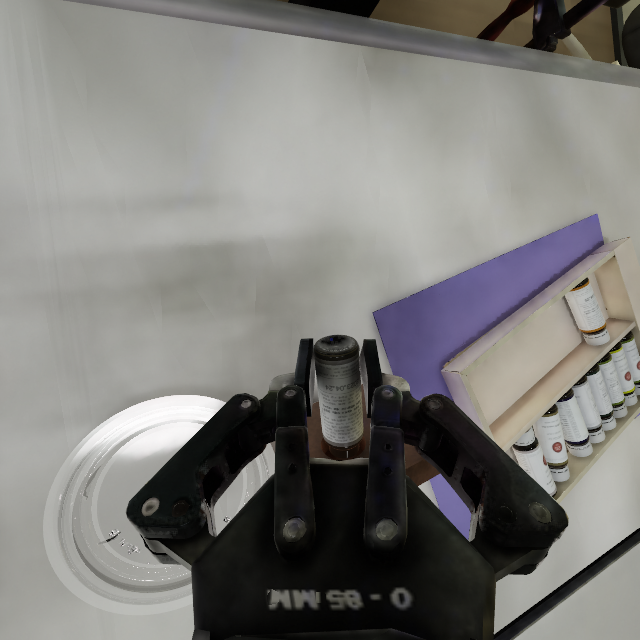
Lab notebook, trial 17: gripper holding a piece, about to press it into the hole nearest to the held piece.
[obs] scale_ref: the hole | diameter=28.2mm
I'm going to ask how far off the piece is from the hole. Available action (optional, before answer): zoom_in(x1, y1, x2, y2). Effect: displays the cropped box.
zoom_in(220, 300, 460, 540)
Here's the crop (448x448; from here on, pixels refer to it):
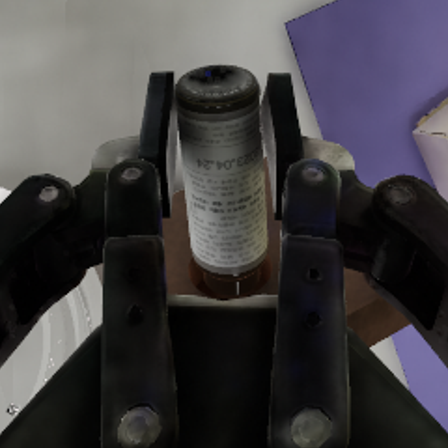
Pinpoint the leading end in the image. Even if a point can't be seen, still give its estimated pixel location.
(231, 274)
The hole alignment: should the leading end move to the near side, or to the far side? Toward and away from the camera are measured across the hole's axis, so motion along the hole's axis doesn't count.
far side
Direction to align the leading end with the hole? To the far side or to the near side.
far side
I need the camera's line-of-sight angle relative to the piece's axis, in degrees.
47 deg
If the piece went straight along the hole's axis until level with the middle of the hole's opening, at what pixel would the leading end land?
(232, 283)
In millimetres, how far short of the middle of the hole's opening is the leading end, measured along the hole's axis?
3.8 mm
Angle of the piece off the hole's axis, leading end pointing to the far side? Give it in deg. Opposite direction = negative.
0
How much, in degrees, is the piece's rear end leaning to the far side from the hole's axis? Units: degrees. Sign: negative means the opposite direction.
0
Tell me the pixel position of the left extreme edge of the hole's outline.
(188, 270)
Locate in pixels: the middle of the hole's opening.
(229, 267)
